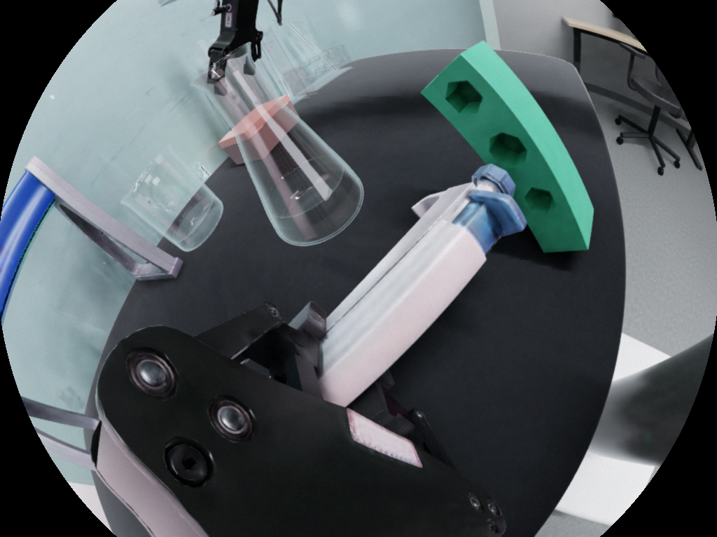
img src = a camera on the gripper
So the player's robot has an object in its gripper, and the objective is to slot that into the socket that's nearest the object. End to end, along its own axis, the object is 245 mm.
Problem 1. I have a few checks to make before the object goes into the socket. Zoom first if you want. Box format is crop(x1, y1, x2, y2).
crop(380, 80, 590, 290)
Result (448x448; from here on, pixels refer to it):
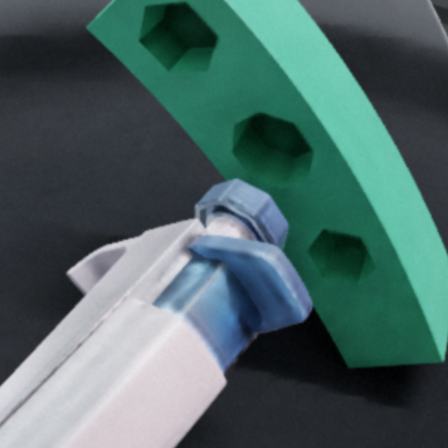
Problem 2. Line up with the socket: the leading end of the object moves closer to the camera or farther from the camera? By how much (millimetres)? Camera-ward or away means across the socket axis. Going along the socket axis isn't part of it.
Farther, 0.3 mm
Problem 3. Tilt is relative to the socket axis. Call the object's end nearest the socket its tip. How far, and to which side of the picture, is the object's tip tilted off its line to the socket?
9° to the right
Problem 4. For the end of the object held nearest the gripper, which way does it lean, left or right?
left
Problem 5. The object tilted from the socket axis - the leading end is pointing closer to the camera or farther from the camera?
Closer
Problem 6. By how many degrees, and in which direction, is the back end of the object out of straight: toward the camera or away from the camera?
9°, away from the camera
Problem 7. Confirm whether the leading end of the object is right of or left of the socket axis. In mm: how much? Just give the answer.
Right, 1.8 mm
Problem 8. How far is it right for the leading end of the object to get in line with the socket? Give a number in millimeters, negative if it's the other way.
-1.8
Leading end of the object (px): (250, 215)
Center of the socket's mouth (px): (271, 151)
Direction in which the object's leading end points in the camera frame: [0.69, -0.73, 0.03]
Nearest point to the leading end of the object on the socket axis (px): (241, 211)
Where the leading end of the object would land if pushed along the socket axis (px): (279, 154)
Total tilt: 12°
